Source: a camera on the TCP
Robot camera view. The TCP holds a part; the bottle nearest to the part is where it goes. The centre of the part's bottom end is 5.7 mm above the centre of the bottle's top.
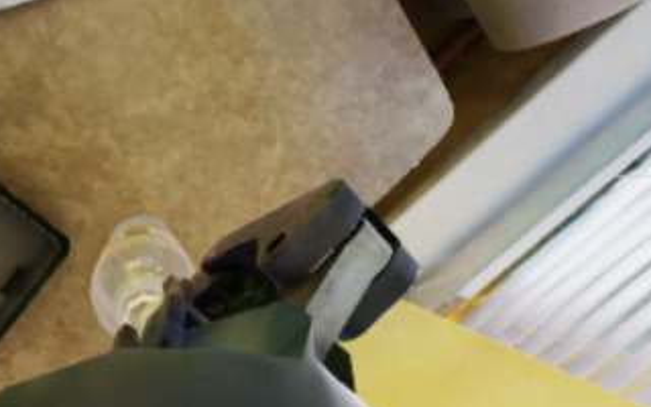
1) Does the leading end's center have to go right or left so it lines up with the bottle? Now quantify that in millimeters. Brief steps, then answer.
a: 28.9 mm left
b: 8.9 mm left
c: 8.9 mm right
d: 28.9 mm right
Leading end at [167, 326], bottle at [147, 320]
Gap along the axis ≈ 5.7 mm
Pushed straight on, it lands at [166, 321]
Its miss has a component of 18.7 px right
Scale that way ≈ 2.1 px/mm
Offset = 18.7 / 2.1 = 8.9 mm
So: b
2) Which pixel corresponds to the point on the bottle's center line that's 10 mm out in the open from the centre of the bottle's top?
[148, 328]
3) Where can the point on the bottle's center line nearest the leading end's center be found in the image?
[148, 325]
